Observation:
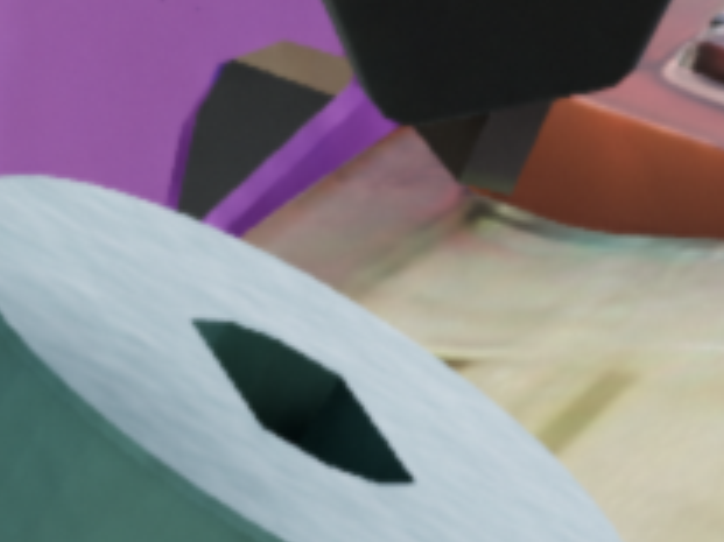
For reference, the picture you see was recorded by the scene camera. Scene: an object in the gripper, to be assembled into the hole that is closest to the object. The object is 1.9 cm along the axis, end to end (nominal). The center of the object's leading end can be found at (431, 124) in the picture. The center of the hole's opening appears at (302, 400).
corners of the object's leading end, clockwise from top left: (355, 55), (406, 67), (510, 195), (457, 183)
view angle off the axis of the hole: 73°
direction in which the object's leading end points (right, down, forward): [-0.39, 0.88, 0.26]
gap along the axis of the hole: 18 mm
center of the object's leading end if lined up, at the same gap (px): (463, 141)
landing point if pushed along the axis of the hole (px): (270, 384)
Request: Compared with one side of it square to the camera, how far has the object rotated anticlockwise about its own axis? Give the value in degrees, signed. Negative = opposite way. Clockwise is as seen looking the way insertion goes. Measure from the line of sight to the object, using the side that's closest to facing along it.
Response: 32
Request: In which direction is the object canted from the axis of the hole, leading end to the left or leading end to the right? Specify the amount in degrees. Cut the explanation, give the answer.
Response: right, 7°
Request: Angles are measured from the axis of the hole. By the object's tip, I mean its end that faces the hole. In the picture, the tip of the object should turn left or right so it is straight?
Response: left
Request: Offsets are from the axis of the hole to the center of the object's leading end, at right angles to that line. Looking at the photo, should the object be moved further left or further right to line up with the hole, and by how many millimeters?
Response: Further right, 2 mm
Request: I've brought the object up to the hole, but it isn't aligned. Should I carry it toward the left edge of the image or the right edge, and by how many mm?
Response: The right edge, 2 mm
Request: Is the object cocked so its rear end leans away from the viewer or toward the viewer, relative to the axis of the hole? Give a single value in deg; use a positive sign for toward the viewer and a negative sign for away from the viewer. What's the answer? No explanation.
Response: 4
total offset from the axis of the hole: 2 mm
